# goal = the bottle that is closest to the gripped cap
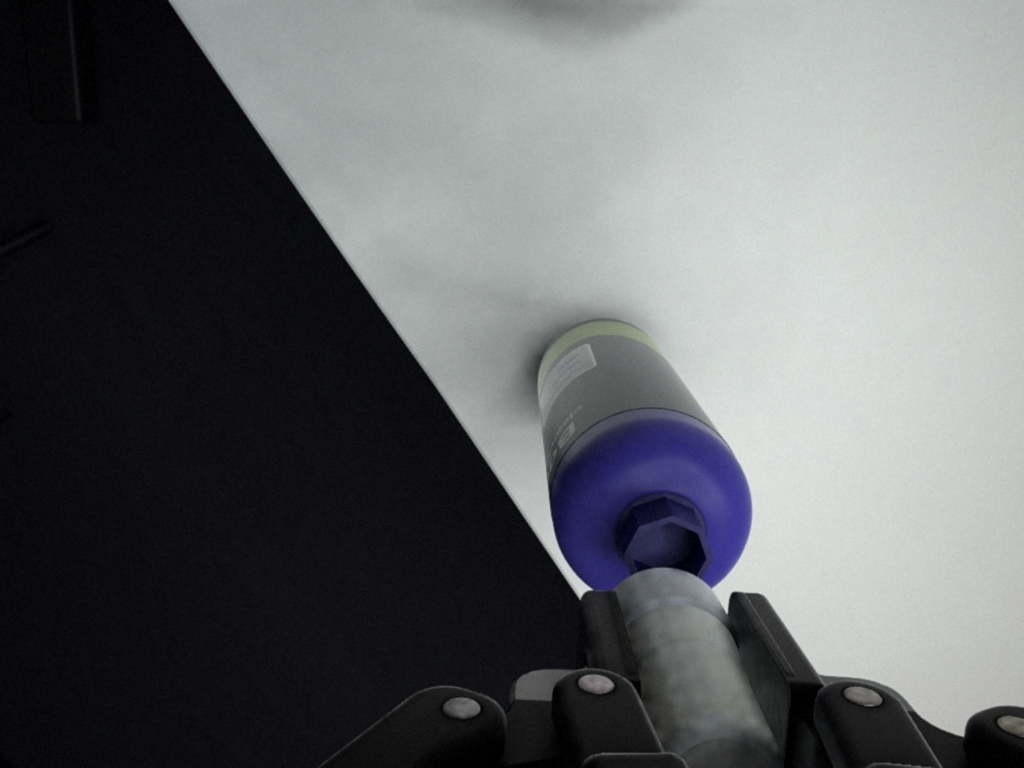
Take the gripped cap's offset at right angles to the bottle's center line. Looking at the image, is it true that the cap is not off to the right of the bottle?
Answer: Yes

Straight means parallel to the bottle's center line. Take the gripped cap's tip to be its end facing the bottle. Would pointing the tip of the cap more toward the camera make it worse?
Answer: No

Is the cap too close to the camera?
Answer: No.

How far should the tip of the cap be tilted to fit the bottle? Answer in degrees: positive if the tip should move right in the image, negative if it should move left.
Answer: +2°
